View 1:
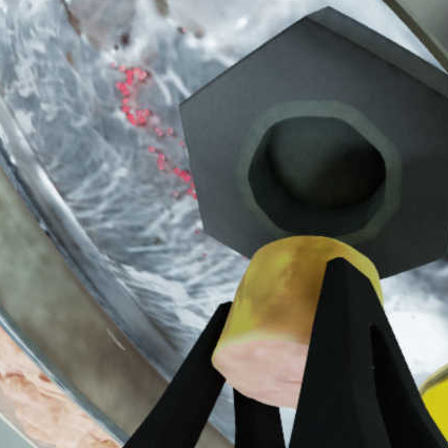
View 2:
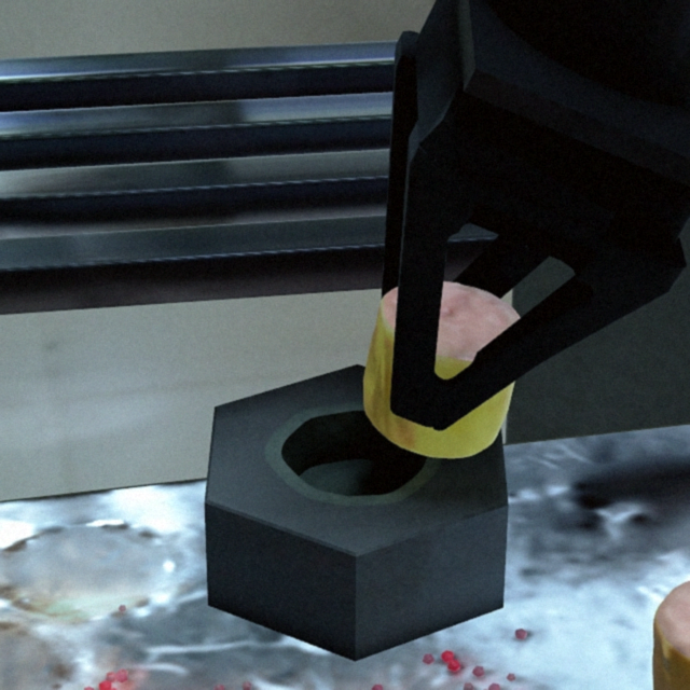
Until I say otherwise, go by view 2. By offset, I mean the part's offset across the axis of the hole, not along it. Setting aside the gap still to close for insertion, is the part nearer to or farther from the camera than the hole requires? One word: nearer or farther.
nearer
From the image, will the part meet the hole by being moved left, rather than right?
Yes
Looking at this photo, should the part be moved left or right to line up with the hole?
It should be moved left.
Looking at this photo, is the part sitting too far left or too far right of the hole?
It's sitting too far right.
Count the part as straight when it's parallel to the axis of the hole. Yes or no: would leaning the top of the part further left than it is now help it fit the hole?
yes
